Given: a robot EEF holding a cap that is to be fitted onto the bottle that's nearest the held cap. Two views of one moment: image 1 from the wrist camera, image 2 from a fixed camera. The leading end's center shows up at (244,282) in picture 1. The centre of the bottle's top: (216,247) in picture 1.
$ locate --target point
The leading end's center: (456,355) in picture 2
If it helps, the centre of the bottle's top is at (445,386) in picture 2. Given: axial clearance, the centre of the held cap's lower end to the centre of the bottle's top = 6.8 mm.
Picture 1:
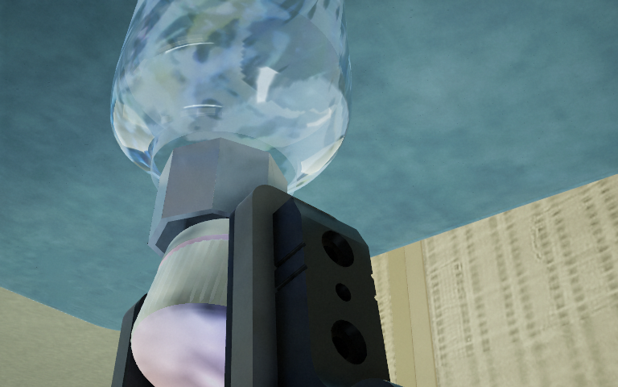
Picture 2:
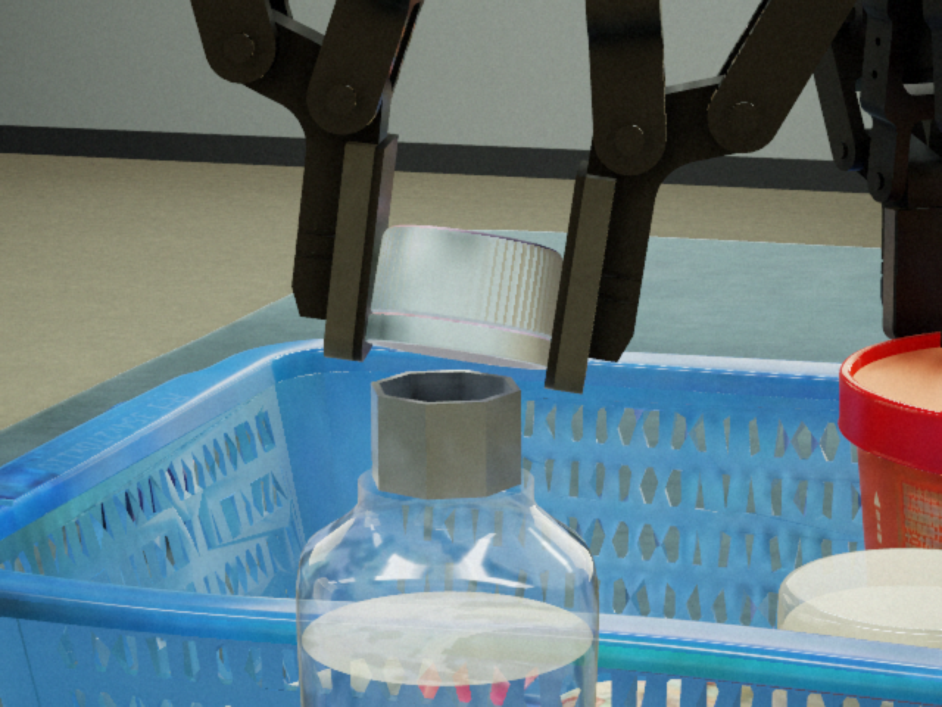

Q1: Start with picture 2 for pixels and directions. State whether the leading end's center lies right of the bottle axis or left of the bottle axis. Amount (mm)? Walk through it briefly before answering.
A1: Leading end at (456,355), bottle at (445,386)
Gap along the axis ≈ 6.8 mm
Pushed straight on, it lands at (457,393)
Its miss has a component of 12.0 px right
Scale that way ≈ 5.75 px/mm
Offset = 12.0 / 5.75 = 2.1 mm
So: Right, 2.1 mm

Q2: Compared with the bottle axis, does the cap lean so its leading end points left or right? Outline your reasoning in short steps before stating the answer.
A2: Leading end at (456,355)
20 mm back along its center line: (474,240)
If it were straight, that would be at (456,240)
The difference has a component of 18.4 px right
At about 5.83 px/mm, that's 18.4 / 5.83 = 3.2 mm
Its tail end leans asin(3.2 / 20) = 9° that way, so its leading end points left
So: Left

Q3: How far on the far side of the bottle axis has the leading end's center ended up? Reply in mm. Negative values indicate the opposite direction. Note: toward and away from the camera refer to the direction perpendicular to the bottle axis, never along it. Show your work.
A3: Picture 2: leading end at (456,355), bottle at (445,386)
Picture 1: leading end at (244,282), bottle at (216,247)
Let g be the gap along the axis, d the offset away from picture 2's camera, and s the offset to the right in picture 2
s ≈ 2.1 mm
In picture 2 it looks 5.3 mm out along the axis: 0.97 g + 0.23 d = 5.3
In picture 1 it looks 6.1 mm across the axis (right is positive): -0.91 d + 0.41 s = 6.1
Solving: g = 6.8 mm, d = -5.8 mm
So: -5.8

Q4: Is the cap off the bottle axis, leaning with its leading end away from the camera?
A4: No
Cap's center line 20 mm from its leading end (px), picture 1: (218,367)
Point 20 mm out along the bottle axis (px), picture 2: (444,273)
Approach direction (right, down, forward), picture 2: [0.01, 0.98, 0.22]
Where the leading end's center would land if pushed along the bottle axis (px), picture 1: (247,251)
